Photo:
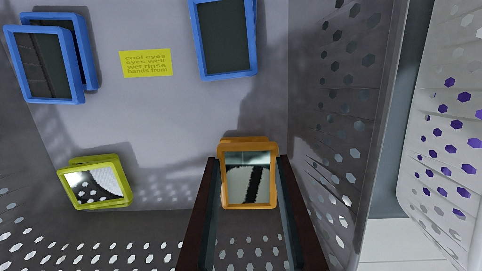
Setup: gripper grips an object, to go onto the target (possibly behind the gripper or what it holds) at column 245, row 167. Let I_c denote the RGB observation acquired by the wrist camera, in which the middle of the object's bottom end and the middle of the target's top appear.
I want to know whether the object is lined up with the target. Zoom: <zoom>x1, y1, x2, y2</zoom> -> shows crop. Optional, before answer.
<zoom>170, 100, 320, 250</zoom>
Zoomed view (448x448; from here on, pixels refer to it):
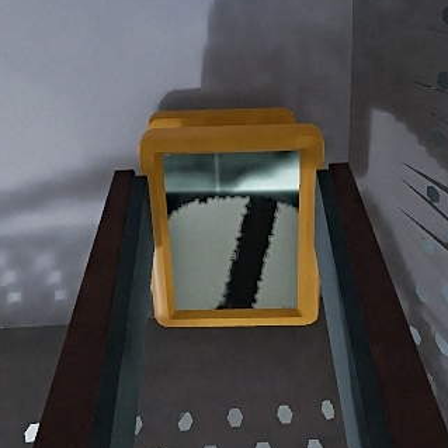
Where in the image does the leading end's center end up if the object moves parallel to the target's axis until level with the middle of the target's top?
[231, 186]
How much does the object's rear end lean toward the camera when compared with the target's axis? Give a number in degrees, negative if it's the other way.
-3.6
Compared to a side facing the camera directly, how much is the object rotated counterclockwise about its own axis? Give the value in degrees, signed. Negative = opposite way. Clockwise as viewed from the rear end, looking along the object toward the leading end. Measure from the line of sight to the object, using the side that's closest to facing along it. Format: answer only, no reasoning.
0.6
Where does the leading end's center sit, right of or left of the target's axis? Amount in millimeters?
2.3 mm right
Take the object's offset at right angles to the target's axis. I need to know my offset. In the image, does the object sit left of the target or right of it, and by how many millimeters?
Right of it, 2.3 mm
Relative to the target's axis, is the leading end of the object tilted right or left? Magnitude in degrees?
1.1° right
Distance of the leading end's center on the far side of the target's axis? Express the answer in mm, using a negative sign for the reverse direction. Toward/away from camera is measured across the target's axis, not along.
-5.0
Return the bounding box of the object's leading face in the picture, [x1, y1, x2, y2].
[140, 121, 320, 309]
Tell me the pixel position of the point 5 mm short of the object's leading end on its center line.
[233, 233]
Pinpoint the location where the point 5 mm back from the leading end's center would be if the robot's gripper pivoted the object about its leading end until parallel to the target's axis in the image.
[233, 232]
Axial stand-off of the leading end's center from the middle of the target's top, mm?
20.8 mm
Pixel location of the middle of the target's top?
[224, 202]
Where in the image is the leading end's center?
[233, 222]
